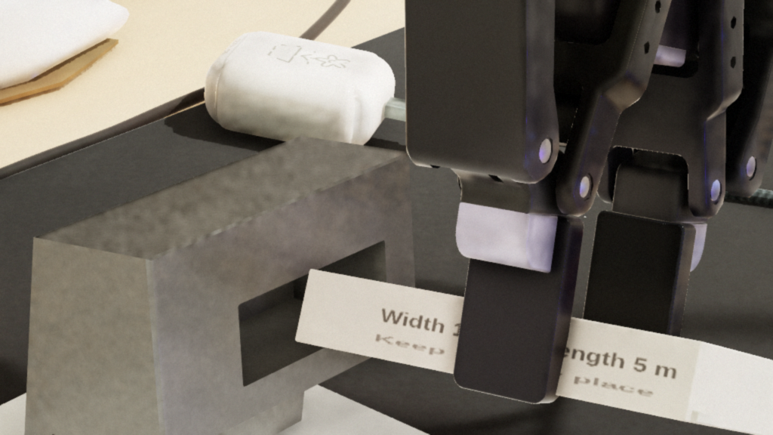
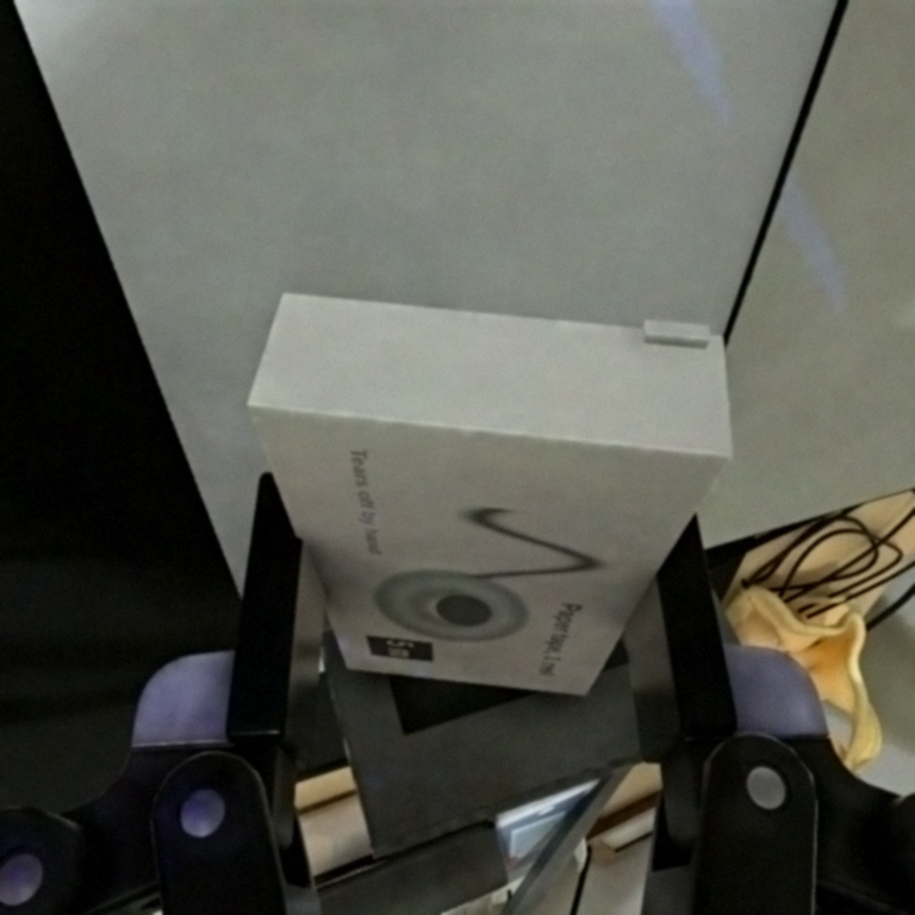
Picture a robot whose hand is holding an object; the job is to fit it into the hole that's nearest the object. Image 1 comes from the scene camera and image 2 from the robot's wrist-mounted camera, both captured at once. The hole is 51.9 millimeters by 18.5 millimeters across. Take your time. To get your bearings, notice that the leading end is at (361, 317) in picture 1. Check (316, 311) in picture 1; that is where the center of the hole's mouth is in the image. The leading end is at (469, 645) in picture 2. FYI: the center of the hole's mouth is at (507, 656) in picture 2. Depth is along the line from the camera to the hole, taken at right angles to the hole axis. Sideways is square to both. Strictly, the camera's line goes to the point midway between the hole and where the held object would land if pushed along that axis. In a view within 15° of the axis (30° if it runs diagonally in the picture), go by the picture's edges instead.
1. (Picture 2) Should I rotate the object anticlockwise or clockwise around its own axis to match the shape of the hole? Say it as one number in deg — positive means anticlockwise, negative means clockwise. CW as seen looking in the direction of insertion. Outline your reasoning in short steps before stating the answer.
Across its leading end, its midline runs from (353, 632) to (587, 657)
Matched to the hole, that would run from (355, 681) to (577, 610)
So it's rolled about 24° clockwise
=> 24

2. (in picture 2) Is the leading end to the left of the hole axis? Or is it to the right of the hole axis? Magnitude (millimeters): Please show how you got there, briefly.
Leading end at (469, 645), hole at (507, 656)
Gap along the axis ≈ 6.1 mm
Pushed straight in, it lands at (467, 653)
Its miss has a component of 38.1 px to the left
Scale that way ≈ 4.66 px/mm
Offset = 38.1 / 4.66 = 8.2 mm
=> left, 8.2 mm

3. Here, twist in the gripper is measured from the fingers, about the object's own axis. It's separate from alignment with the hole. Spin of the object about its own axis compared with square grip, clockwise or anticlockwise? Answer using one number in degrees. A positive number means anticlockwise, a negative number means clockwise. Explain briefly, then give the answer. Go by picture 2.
Across its leading end, its midline runs from (353, 632) to (587, 657)
Square in the fingers, that would run from (352, 646) to (586, 643)
So it's rolled about 7° clockwise
=> -7

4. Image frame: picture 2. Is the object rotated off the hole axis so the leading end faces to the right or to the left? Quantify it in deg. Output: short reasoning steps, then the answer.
Leading end at (469, 645)
50 mm back along its center line: (480, 543)
If it were straight, that would be at (501, 544)
The difference has a component of 20.3 px to the left
At about 6.56 px/mm, that's 20.3 / 6.56 = 3.1 mm
Its rear end leans asin(3.1 / 50) = 4° that way, so its leading end points to the right
=> right, 4 degrees
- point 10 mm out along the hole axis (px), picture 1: (352, 318)
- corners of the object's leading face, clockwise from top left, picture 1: (308, 268), (423, 296), (410, 363), (293, 341)
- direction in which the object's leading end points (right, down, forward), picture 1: [-0.84, -0.14, 0.53]
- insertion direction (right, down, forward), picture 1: [-0.80, -0.14, 0.59]
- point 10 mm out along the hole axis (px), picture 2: (513, 641)
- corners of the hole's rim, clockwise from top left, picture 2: (379, 649), (597, 585), (631, 662), (404, 736)
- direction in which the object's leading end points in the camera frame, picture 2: [-0.02, 0.52, 0.85]
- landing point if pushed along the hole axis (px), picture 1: (339, 313)

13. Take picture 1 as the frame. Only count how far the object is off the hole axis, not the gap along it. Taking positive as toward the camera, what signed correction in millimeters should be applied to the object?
+8.7 mm

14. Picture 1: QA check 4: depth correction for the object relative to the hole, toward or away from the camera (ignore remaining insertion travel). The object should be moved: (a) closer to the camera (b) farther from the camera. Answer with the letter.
a
